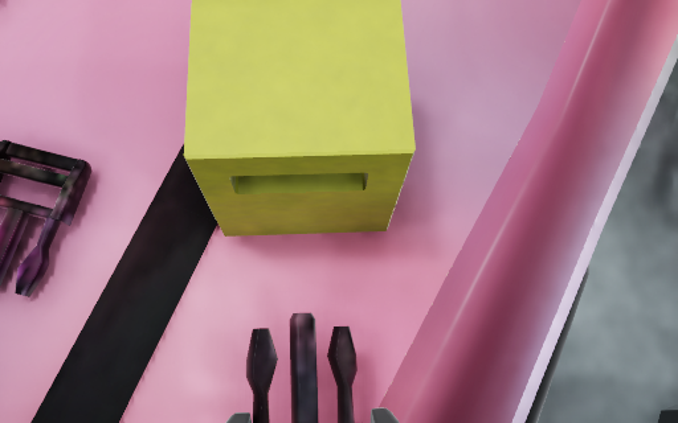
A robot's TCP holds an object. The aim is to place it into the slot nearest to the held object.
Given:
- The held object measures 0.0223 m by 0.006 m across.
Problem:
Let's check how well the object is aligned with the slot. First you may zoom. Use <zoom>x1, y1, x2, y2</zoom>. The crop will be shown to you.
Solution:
<zoom>90, 73, 440, 423</zoom>
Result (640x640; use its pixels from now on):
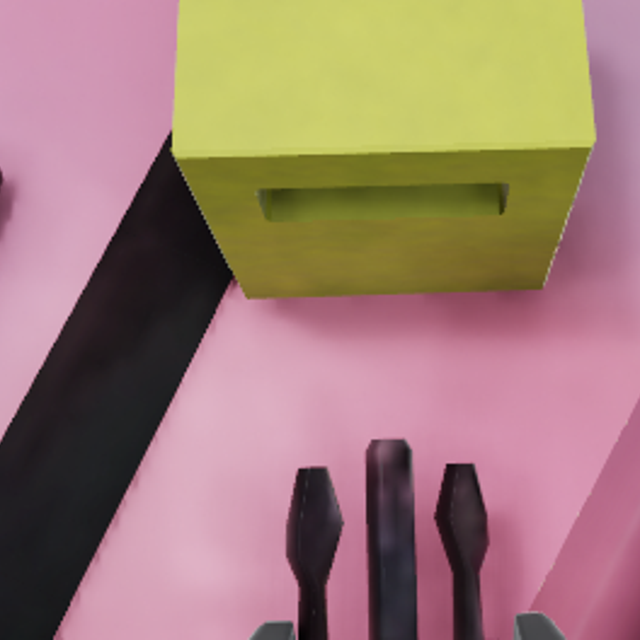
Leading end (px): (388,439)
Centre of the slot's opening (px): (384,202)
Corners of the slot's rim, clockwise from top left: (254,189), (510,182), (504,215), (266,222)
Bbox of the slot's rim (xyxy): [254, 182, 510, 222]
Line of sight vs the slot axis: 67°
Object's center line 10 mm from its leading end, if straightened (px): (391,540)
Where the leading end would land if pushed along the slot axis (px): (383,230)

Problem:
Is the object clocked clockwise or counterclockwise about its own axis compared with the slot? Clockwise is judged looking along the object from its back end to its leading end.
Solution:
Clockwise

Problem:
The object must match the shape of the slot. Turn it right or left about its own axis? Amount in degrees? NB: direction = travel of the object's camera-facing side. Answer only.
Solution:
27° left

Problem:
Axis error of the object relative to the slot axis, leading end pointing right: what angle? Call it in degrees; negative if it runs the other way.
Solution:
0

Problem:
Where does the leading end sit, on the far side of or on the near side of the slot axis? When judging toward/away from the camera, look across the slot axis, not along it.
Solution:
Far side

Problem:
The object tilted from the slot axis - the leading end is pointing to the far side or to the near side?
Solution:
Near side

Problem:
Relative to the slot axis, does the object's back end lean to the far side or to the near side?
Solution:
Far side
